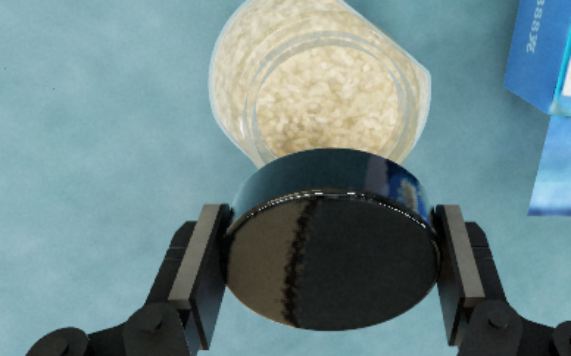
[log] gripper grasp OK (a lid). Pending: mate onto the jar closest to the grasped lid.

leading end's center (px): (334, 225)
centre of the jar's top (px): (332, 125)
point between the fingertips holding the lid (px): (334, 224)
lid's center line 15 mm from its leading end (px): (333, 262)
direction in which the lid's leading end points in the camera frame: [-0.04, -0.60, 0.80]
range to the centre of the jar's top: 16.5 cm
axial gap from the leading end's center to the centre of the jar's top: 20.0 mm
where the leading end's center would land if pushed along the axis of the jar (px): (329, 197)
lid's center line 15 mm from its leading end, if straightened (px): (338, 250)
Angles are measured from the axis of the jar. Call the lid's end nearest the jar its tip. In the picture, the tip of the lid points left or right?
right
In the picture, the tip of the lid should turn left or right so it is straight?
left
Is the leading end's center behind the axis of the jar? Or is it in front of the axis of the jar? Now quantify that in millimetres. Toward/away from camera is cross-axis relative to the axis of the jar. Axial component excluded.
behind, 27.5 mm
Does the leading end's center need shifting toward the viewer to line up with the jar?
yes
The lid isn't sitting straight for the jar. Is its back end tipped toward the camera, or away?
Away
